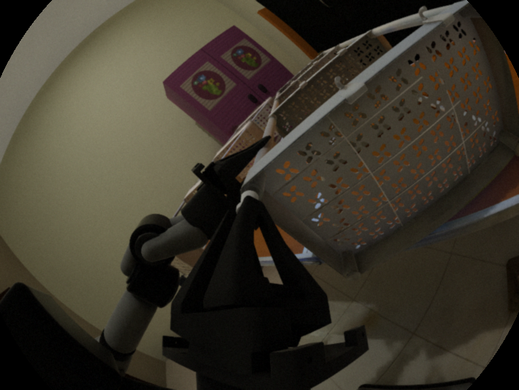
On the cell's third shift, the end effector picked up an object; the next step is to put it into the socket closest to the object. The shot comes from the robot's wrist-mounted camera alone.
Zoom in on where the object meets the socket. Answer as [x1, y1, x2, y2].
[200, 130, 300, 230]
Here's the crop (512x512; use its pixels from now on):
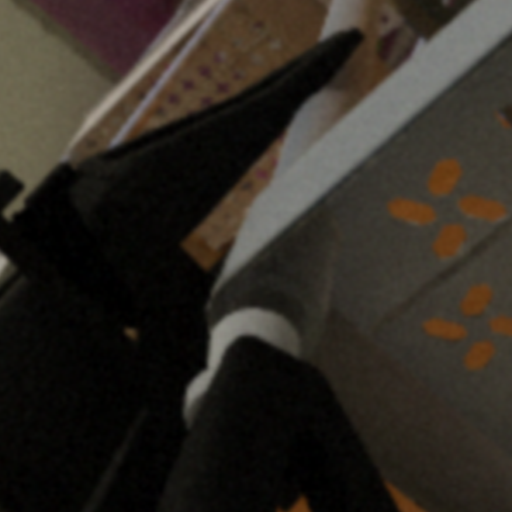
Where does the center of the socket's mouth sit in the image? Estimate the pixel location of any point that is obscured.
[267, 323]
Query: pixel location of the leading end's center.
[254, 336]
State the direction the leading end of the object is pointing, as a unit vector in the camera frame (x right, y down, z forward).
[-0.01, -0.74, 0.67]
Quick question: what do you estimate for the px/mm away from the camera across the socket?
4.9
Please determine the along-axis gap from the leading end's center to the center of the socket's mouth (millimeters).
16.4 mm
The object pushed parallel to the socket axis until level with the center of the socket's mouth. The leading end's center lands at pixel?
[270, 277]
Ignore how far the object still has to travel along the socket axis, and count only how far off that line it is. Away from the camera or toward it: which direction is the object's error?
Toward the camera.
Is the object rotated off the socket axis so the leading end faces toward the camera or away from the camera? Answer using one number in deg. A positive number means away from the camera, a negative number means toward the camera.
-11
